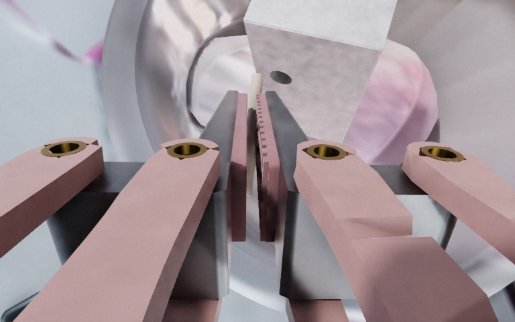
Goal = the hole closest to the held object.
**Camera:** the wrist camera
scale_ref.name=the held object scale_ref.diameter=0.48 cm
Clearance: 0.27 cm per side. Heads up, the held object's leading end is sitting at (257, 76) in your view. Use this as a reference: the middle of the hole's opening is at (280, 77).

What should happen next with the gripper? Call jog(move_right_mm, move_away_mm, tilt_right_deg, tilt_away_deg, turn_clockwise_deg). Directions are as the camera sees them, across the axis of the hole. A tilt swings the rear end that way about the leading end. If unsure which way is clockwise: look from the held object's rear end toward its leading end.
jog(9.3, 8.5, -14, 1, 0)
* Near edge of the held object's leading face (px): (258, 73)
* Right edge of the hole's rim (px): (291, 82)
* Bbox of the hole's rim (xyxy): [269, 70, 291, 84]
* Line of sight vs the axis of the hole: 62°
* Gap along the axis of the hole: 8 mm
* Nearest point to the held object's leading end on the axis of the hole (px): (275, 92)
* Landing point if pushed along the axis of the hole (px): (263, 60)
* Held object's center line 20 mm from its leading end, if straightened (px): (240, 120)
